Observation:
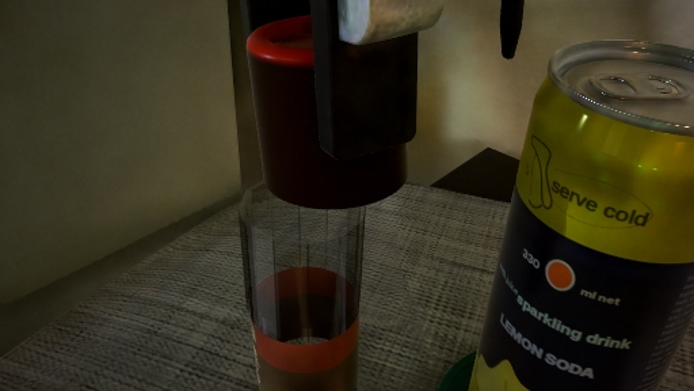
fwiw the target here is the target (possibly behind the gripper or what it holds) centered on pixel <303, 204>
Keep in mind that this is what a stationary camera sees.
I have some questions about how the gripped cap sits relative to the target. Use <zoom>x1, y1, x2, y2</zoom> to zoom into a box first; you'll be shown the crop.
<zoom>190, 90, 470, 370</zoom>
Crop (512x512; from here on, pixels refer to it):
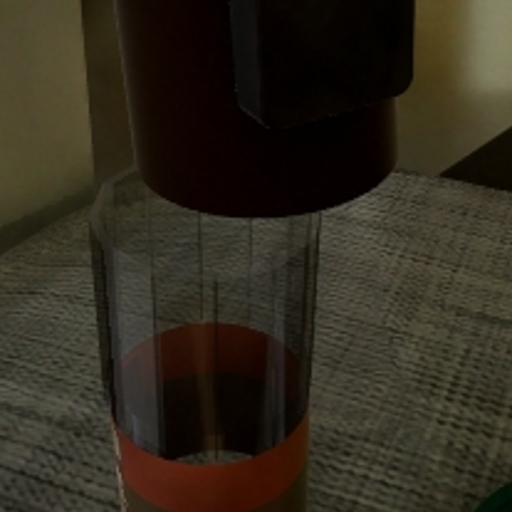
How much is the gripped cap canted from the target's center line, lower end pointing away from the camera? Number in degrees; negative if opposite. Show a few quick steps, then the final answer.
If it were straight, the gripped cap would be seen about 58° from end-on
It's seen about 62° from end-on
Its tail end leans 62 - 58 = 4° away from the camera, so its lower end points toward the camera
Answer: -4
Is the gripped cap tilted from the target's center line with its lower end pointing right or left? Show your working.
Lower end at (267, 151)
10 mm back along its center line: (264, 90)
If it were straight, that would be at (268, 92)
The difference has a component of 4.2 px left
At about 7.01 px/mm, that's 4.2 / 7.01 = 0.6 mm
Its tail end leans asin(0.6 / 10) = 3° that way, so its lower end points right
Answer: Right
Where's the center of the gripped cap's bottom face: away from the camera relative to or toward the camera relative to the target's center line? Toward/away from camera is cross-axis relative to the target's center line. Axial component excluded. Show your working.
Lower end at (267, 151), target at (207, 209)
Gap along the axis ≈ 4.0 mm
Pushed straight on, it lands at (266, 174)
Its miss has a component of 35.5 px away from the camera
Scale that way ≈ 3.85 px/mm
Offset = 35.5 / 3.85 = 9.2 mm
Answer: Away
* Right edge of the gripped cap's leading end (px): (398, 146)
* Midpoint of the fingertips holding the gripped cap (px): (248, 55)
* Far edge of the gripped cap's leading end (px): (265, 96)
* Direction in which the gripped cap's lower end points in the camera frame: [0.03, 0.86, 0.50]
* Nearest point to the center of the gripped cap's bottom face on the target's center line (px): (206, 186)
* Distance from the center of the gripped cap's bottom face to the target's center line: 12.7 mm
